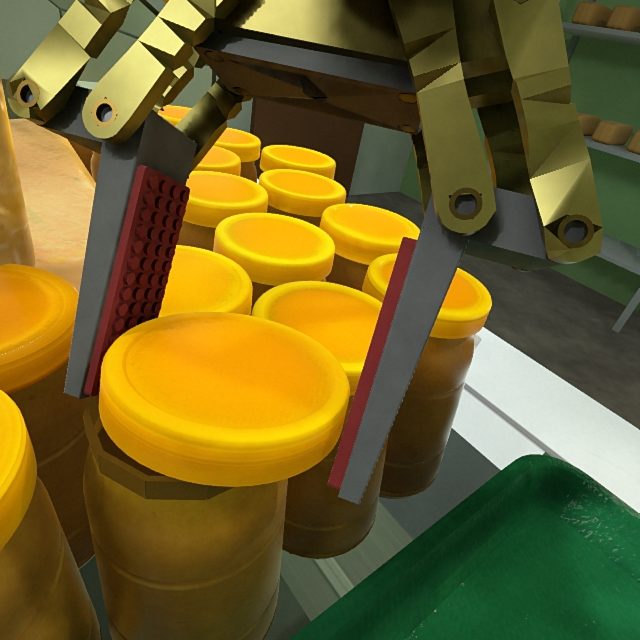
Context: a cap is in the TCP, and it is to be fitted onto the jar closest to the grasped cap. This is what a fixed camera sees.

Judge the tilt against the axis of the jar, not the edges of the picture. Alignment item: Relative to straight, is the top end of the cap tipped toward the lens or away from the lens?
The top end is tipped 9° away from the lens.
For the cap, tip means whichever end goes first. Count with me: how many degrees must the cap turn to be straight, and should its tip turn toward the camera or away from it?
9 degrees, away from the camera.
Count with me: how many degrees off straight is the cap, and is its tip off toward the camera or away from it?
9 degrees, toward the camera.
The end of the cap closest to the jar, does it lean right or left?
It leans left.
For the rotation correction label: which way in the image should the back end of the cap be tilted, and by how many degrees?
Left, 3°
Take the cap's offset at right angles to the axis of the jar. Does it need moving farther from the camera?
Yes.
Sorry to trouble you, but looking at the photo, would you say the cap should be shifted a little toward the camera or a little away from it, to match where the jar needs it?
away
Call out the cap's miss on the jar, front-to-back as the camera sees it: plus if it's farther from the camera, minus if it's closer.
-8 mm
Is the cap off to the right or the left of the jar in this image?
The right
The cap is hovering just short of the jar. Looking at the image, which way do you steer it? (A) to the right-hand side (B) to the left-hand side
B
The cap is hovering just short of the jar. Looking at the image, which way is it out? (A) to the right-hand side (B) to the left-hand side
A
